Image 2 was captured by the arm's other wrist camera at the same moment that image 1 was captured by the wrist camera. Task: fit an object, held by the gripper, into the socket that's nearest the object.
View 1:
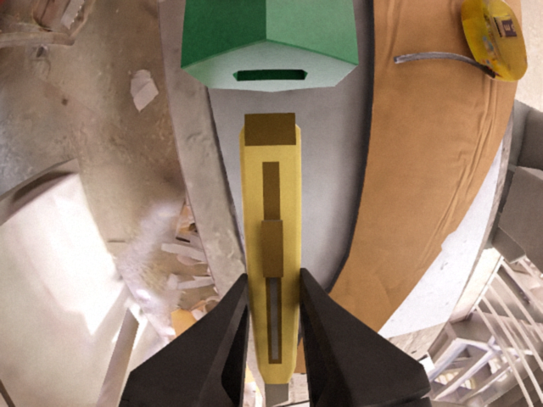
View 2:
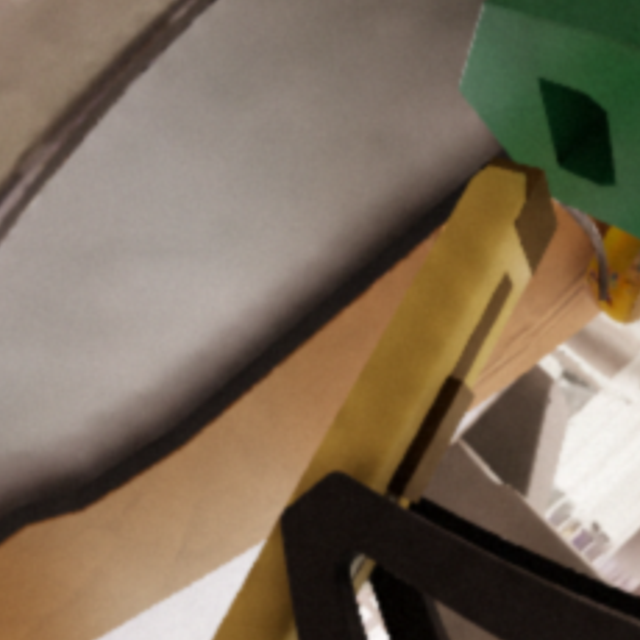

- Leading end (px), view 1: [269, 117]
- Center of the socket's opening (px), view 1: [270, 75]
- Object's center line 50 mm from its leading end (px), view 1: [272, 225]
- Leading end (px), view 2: [527, 192]
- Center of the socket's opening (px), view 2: [579, 137]
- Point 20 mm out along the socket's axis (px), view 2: [532, 196]
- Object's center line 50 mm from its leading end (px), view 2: [421, 385]
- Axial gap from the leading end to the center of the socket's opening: 0.020 m
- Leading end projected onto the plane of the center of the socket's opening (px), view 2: [573, 134]
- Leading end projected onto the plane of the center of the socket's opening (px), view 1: [269, 76]
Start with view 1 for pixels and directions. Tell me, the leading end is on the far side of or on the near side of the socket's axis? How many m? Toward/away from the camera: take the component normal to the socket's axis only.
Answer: Far side, 0.002 m
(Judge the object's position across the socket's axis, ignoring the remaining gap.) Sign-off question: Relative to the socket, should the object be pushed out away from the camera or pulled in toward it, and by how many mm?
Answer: In toward the camera, 2 mm
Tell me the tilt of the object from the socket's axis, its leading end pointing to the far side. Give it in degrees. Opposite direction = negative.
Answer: +11
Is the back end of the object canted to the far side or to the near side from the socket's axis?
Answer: Near side
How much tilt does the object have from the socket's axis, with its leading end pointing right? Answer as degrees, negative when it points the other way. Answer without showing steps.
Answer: -1
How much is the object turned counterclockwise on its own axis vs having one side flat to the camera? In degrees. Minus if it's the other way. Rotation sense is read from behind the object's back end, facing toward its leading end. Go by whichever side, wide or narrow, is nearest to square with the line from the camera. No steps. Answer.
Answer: 0
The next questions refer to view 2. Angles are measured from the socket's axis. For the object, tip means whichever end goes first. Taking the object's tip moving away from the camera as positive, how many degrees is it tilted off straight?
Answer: 5°
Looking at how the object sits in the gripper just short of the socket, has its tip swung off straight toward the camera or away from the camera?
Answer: Its tip has swung 5° away from the camera.
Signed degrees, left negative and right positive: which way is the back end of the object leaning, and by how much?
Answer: +9°
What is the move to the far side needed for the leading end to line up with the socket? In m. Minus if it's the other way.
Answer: 0.000
